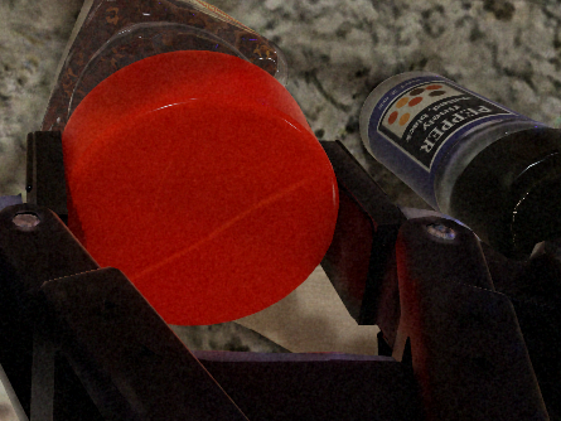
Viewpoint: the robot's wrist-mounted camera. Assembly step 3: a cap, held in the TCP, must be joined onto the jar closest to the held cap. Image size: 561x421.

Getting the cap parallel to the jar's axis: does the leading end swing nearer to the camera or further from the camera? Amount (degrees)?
14 deg further

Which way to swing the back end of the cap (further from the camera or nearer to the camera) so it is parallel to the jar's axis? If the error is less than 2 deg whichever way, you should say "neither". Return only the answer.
Nearer

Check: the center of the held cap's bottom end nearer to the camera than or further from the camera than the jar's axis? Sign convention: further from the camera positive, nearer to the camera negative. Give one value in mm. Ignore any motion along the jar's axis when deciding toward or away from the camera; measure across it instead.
2.3

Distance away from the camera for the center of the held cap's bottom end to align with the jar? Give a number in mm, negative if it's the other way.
-2.3
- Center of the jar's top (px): (174, 144)
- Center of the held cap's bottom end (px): (181, 164)
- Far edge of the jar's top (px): (206, 241)
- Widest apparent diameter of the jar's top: 218 px
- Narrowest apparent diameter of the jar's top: 206 px
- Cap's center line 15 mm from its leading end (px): (192, 203)
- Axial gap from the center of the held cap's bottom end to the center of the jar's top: 8.4 mm
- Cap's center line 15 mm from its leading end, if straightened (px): (189, 187)
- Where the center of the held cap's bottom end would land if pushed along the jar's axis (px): (177, 153)
